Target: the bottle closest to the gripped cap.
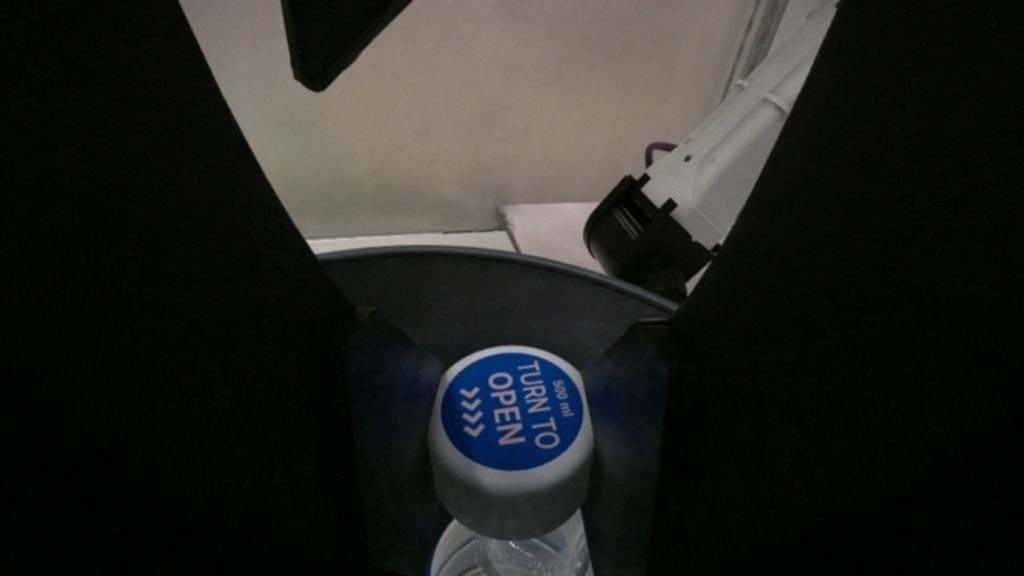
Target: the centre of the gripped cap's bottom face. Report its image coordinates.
x=512, y=457

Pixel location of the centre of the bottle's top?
x=543, y=506

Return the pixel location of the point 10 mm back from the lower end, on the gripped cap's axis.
x=512, y=426

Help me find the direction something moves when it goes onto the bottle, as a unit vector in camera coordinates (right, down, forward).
[-0.09, 0.78, 0.62]

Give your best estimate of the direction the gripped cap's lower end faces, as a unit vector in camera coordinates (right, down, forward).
[0.00, 0.78, 0.63]

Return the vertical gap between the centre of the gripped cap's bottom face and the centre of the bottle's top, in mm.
33.7

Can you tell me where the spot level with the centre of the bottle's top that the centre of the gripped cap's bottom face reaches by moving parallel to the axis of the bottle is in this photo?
x=499, y=534

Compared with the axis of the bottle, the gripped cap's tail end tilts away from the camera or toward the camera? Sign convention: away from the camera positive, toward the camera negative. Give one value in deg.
-2

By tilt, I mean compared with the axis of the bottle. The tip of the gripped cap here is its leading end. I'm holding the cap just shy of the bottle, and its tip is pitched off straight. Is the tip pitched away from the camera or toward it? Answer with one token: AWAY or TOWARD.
AWAY

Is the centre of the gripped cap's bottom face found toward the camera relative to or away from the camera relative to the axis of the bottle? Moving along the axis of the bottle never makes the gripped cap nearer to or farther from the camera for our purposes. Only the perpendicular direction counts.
Toward

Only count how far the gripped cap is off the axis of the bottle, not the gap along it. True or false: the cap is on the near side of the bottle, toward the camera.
True

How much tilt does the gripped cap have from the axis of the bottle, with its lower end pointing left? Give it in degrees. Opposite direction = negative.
-5
